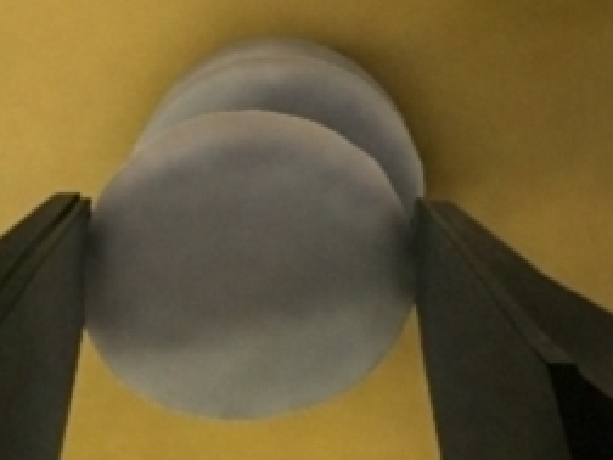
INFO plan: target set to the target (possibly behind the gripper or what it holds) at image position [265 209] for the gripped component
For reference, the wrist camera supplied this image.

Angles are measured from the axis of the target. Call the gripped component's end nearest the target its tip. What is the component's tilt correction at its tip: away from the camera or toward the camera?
The tip needs 4° away from the camera.
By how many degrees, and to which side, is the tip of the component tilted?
14° to the left
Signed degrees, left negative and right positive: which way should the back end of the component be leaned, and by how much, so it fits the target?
-14°
